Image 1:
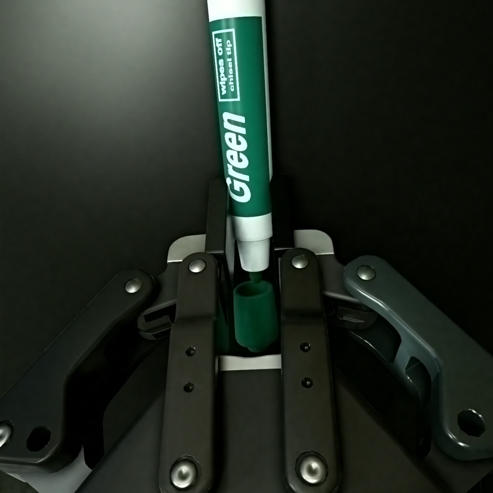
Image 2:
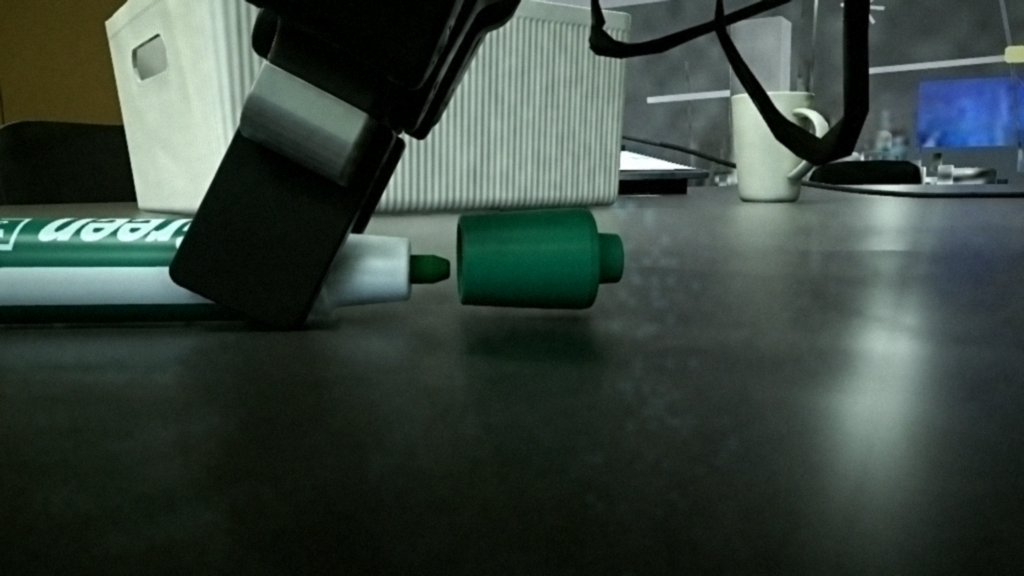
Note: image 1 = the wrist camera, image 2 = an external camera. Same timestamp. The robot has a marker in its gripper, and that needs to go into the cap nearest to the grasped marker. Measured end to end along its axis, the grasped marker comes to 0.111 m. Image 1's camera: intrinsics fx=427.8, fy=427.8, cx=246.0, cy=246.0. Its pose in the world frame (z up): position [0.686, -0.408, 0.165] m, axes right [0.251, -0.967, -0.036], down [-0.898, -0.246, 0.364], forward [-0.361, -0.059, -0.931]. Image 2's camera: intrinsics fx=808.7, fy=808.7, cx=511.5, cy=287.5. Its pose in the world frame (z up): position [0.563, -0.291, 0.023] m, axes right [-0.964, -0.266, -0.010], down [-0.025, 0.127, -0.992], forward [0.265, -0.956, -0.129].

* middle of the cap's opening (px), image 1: (252, 288)
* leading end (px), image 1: (256, 282)
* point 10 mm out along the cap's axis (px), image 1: (249, 265)
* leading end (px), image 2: (450, 269)
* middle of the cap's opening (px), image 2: (460, 259)
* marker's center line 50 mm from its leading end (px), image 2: (161, 270)
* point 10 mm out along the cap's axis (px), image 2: (402, 261)
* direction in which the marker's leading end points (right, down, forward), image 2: [1.00, -0.01, 0.06]
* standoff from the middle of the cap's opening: 1.7 mm
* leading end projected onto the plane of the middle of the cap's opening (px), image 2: (459, 268)
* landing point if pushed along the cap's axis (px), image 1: (257, 286)
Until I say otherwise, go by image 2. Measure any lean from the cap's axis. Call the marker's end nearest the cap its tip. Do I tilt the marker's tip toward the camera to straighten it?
No.
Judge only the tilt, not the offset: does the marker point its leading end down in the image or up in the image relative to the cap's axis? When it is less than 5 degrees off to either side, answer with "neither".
neither
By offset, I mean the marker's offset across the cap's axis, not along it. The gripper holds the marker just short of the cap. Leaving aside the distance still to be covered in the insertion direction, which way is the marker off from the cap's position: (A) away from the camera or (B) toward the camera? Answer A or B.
A
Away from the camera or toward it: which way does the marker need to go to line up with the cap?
toward
